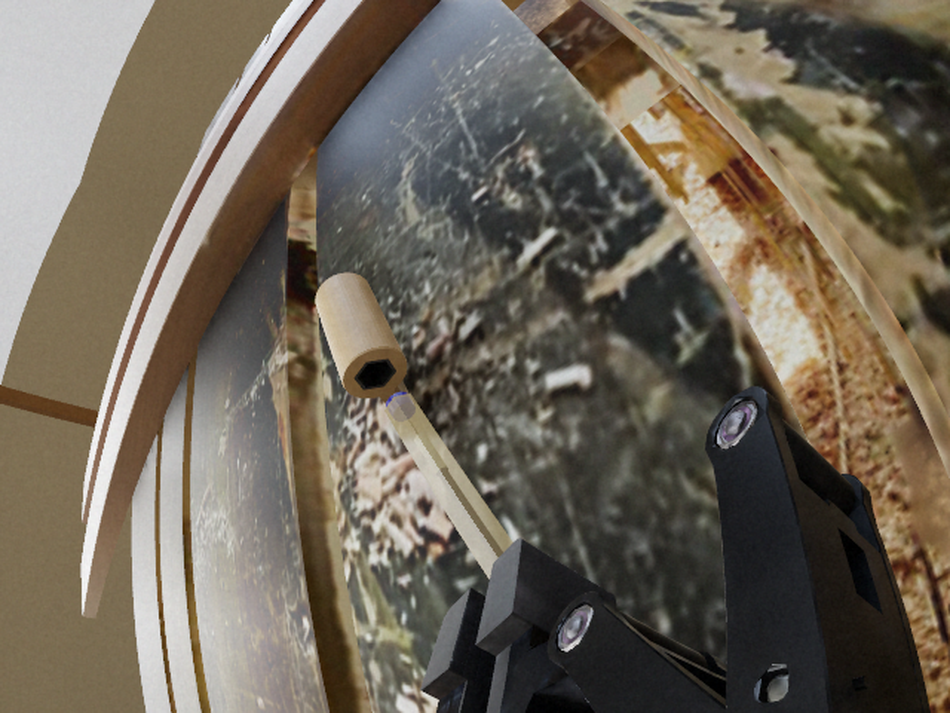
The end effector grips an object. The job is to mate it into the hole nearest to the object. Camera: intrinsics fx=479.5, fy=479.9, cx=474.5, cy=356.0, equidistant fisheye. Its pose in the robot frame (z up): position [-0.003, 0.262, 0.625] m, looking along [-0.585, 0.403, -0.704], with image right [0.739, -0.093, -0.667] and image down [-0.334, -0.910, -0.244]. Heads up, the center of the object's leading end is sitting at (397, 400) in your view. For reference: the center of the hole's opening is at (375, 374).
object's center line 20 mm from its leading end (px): (437, 464)
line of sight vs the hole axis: 47°
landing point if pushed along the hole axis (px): (376, 355)
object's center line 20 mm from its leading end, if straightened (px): (431, 472)
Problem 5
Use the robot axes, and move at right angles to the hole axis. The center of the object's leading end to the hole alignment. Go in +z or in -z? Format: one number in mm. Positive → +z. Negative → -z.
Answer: -3.3
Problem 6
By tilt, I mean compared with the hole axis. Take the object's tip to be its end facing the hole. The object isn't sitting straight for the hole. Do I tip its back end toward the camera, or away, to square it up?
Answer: Away
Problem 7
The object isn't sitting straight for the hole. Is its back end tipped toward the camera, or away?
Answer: Toward
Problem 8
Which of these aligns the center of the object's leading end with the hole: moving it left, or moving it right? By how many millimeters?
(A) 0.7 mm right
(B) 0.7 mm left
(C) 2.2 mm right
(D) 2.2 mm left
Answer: D
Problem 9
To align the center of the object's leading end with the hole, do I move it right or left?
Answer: left
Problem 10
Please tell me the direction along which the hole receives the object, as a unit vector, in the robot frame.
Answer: [-0.47, 0.88, 0.00]
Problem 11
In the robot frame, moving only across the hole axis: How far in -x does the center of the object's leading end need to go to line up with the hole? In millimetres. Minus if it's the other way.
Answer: 4.9
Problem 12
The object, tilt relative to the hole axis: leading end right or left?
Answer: left
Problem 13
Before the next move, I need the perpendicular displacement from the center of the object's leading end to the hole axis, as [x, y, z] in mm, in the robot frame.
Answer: [-4.9, -2.6, -3.3]
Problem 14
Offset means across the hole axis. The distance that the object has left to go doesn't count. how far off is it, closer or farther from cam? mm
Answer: closer, 6.0 mm
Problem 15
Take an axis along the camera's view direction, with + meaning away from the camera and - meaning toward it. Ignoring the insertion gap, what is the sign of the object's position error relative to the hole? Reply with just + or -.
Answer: -
